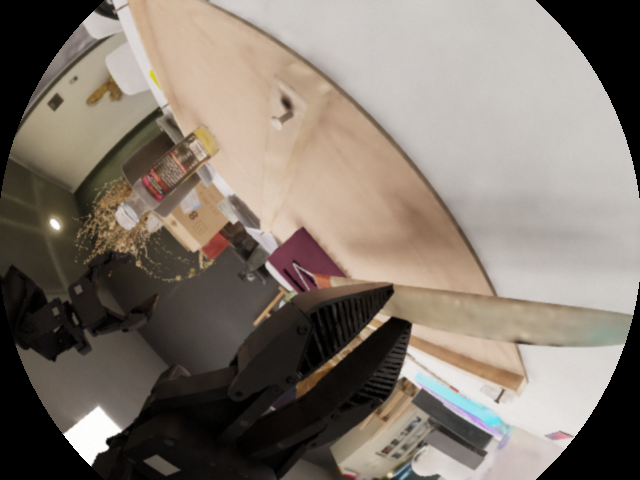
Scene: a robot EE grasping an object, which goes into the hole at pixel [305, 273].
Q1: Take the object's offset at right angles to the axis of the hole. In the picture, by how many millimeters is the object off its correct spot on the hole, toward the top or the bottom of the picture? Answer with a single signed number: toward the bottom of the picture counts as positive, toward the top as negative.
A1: +5.2 mm
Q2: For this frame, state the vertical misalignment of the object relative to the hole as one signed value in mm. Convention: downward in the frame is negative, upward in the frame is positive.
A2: -5.2 mm
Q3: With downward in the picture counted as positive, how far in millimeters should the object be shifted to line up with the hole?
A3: -5.2 mm
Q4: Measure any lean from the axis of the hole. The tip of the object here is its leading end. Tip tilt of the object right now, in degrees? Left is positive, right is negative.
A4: +7°
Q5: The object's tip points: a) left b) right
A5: a
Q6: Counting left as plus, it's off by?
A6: 5.4 mm
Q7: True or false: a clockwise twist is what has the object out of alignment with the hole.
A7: True
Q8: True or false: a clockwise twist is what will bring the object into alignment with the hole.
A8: False
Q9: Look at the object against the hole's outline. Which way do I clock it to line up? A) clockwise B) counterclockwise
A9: B
